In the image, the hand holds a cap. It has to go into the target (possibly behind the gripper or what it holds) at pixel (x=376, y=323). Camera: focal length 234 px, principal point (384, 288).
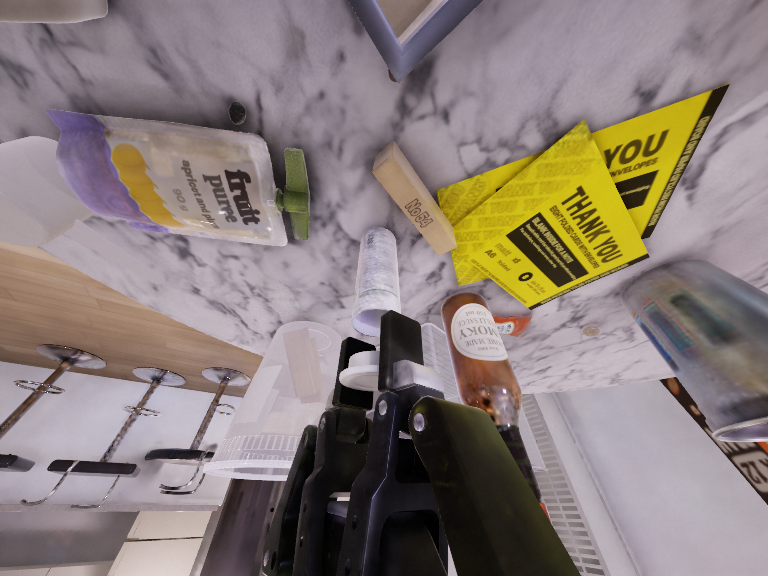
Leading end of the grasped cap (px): (375, 361)
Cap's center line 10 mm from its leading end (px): (375, 381)
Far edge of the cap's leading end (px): (375, 369)
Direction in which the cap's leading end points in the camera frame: [0.01, -0.80, 0.61]
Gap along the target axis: 23.9 mm
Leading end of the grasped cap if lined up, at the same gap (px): (375, 361)
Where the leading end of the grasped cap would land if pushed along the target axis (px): (376, 323)

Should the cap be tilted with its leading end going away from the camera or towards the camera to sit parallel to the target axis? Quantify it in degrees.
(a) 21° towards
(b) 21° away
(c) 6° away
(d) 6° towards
c

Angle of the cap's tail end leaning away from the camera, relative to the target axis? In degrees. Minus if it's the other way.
6

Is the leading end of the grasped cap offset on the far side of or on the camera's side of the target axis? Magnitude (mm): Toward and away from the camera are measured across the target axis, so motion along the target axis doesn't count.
0.6 mm to the camera's side
